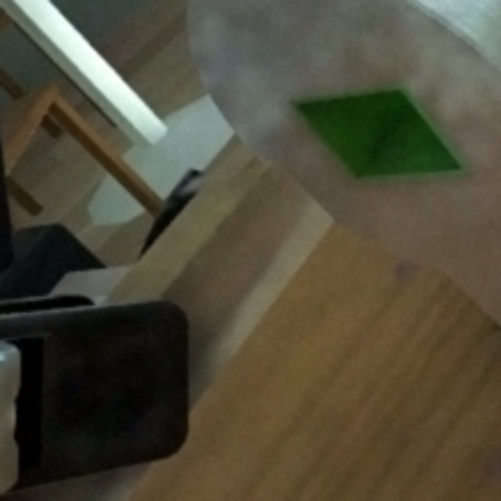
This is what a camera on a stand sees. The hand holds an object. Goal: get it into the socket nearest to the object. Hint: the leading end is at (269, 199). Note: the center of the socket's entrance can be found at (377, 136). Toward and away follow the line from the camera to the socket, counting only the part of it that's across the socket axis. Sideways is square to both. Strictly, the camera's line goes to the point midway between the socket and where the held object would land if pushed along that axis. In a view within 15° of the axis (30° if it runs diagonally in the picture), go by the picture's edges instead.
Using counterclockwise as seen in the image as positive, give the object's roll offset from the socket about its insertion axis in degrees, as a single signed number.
8
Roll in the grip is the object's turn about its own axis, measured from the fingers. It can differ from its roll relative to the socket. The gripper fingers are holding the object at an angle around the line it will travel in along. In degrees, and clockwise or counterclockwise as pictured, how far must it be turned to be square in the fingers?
8 degrees, clockwise
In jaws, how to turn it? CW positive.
+8°
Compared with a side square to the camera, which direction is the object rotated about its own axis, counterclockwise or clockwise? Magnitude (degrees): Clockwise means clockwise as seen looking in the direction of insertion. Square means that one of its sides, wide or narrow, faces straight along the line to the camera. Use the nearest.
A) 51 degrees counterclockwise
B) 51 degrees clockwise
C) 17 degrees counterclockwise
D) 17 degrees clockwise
D
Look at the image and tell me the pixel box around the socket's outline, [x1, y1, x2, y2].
[295, 89, 463, 177]
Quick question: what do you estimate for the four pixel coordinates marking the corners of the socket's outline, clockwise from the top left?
(295, 104), (400, 89), (463, 169), (356, 177)
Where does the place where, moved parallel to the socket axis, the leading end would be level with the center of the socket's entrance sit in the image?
(335, 117)
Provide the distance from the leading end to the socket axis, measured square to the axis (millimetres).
9
